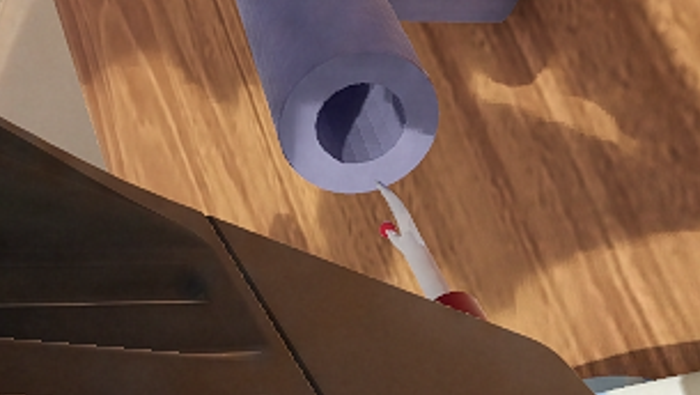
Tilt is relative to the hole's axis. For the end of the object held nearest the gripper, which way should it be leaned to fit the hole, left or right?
left

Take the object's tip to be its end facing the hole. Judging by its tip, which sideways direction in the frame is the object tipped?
Left

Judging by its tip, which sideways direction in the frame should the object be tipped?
Right

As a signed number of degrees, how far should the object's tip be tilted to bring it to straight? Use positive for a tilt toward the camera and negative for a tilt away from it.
+3°

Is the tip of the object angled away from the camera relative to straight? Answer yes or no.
yes

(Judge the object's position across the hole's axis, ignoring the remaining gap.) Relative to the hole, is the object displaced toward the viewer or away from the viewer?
Toward the viewer

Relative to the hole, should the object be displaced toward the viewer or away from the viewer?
Away from the viewer
